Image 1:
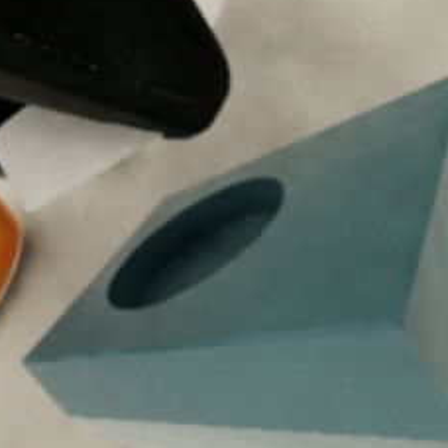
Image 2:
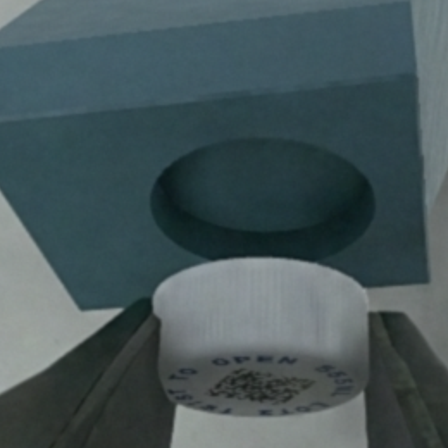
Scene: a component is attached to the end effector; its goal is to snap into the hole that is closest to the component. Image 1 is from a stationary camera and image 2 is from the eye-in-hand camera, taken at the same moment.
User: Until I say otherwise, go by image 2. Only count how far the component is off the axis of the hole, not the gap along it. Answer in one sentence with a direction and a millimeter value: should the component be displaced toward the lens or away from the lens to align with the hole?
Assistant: It should be displaced 4 mm away from the lens.
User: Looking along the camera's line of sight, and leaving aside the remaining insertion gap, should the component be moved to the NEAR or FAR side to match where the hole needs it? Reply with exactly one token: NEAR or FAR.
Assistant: FAR
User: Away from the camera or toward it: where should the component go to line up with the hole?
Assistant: Away from it
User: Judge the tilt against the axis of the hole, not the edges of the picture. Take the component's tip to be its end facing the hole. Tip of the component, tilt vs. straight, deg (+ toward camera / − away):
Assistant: 7°
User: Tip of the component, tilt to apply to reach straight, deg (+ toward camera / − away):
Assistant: -7°
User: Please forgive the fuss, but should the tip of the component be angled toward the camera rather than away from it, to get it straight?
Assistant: No
